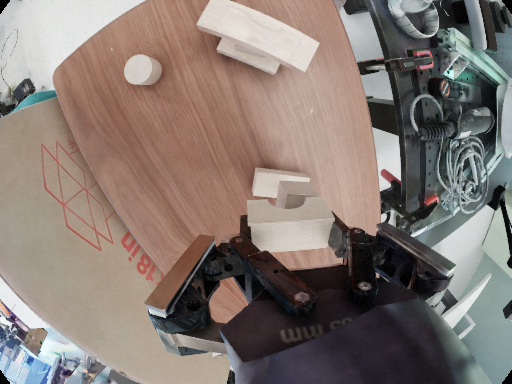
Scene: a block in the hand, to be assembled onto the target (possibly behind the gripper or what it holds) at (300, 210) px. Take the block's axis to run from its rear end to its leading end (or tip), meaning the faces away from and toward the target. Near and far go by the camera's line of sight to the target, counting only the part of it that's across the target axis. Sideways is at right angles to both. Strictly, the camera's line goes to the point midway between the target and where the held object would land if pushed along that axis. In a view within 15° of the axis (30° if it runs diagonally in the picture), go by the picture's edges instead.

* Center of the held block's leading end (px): [285, 213]
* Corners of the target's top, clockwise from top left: [286, 193], [320, 195], [312, 225], [281, 225]
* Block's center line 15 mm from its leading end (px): [288, 224]
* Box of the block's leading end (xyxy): [246, 196, 323, 228]
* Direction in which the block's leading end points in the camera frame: [-0.06, -0.51, 0.86]
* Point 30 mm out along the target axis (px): [312, 231]
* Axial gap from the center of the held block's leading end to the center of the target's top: 3.5 mm
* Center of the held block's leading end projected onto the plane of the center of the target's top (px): [284, 211]

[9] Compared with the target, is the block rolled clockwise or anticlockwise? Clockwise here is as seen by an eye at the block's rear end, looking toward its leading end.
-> Anticlockwise

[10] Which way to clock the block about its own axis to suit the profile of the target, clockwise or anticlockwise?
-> Clockwise

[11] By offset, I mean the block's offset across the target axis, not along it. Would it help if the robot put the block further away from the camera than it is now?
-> Yes

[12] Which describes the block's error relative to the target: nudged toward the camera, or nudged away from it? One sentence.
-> It's nudged toward the camera.

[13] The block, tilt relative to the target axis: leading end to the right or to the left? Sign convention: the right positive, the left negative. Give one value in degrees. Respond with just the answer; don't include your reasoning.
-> 5

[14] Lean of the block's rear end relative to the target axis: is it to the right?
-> No

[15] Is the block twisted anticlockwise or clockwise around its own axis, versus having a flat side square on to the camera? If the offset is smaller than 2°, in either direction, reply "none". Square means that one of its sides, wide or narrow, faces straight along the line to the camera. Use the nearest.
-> Clockwise
